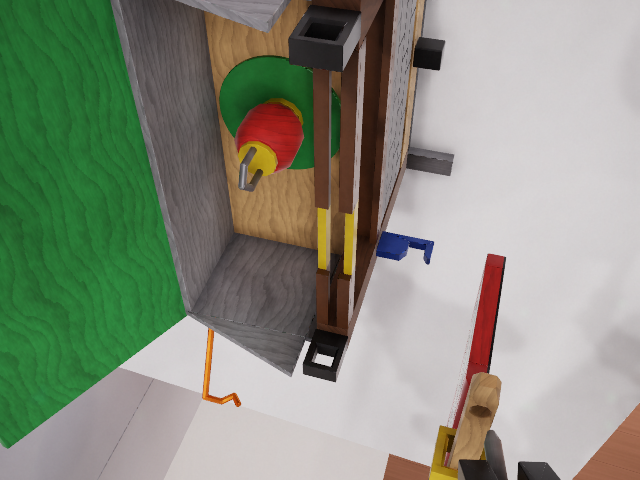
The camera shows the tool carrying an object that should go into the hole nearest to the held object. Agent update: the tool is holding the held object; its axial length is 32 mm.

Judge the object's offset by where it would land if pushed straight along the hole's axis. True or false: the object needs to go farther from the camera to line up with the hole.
False
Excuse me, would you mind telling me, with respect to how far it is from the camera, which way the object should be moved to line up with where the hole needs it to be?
Nearer the camera
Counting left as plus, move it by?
3.7 mm
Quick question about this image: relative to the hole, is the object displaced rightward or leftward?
It's displaced rightward.
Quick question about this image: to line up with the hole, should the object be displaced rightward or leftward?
It should be displaced leftward.
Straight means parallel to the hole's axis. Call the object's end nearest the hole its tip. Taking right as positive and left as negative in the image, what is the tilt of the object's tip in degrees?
-15°
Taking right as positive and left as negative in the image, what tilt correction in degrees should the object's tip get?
15°
